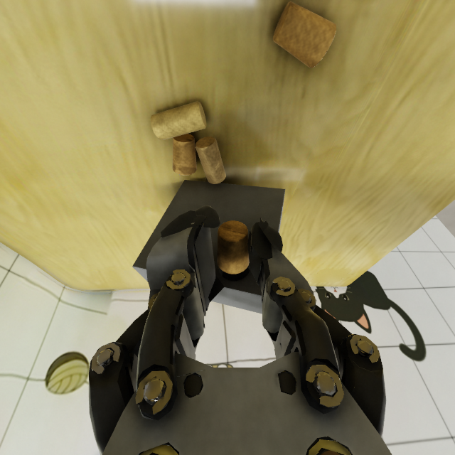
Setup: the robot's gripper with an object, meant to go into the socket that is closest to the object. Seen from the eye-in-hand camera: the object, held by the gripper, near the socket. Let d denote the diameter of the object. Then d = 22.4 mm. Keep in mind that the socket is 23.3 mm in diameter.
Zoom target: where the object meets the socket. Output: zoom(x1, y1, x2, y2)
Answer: zoom(180, 190, 280, 290)
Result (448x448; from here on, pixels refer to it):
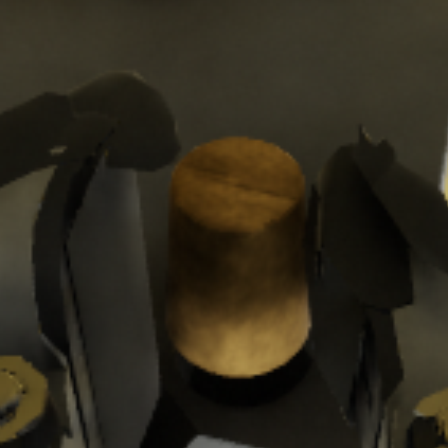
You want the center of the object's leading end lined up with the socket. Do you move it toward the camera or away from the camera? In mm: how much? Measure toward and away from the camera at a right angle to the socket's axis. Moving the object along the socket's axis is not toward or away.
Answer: 0.0 mm
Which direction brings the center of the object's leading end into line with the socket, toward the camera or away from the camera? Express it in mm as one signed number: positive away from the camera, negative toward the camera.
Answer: 0.0
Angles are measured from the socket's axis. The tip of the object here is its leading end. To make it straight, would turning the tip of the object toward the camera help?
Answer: No
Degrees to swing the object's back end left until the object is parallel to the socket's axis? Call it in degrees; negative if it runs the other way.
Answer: 6
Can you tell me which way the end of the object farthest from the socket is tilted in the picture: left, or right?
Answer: Right
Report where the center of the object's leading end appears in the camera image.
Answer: [238, 315]
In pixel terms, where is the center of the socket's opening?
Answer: [244, 339]
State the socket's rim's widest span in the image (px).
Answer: 145 px
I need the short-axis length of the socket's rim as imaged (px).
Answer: 130 px
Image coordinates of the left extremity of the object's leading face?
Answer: [165, 325]
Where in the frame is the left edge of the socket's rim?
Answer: [172, 353]
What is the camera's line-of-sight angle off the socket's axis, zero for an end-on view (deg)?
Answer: 28 degrees
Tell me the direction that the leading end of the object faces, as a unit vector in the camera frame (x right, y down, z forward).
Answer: [0.02, 0.70, 0.71]
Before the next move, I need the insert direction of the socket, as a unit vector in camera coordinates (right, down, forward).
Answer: [0.12, 0.61, 0.78]
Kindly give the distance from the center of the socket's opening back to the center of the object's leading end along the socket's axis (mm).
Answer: 7.9 mm
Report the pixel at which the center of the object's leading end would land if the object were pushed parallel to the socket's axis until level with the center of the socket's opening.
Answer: [242, 339]
